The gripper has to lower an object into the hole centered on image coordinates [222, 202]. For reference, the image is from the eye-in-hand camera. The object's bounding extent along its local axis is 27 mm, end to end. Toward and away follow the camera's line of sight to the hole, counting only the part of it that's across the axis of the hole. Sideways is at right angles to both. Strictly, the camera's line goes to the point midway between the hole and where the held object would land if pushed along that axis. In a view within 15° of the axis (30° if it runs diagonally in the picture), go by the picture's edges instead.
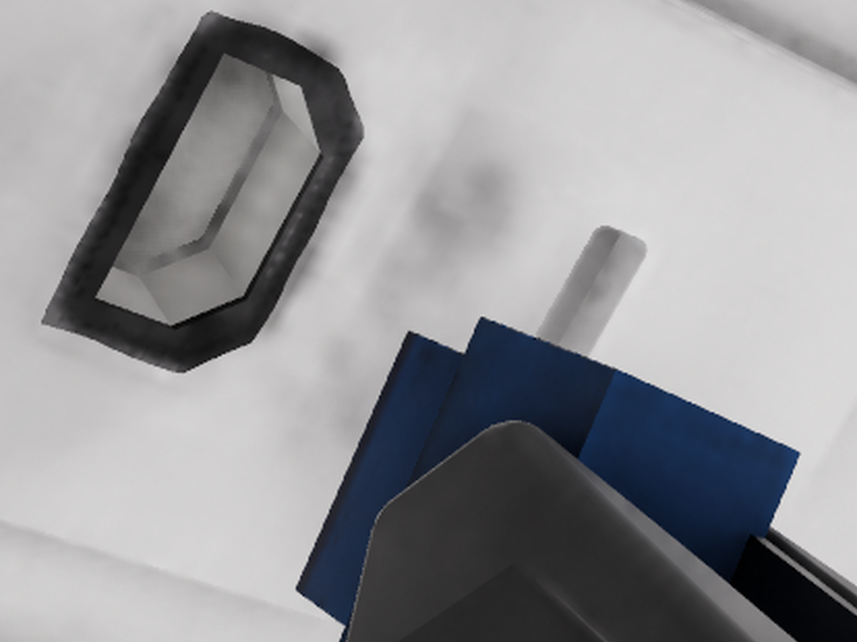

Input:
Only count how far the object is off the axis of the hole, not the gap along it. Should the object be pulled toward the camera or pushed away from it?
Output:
pulled
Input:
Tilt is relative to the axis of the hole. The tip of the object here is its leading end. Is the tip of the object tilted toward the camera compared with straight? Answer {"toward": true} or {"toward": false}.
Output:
{"toward": false}
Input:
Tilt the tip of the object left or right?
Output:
Right
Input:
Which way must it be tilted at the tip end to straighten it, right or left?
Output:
right
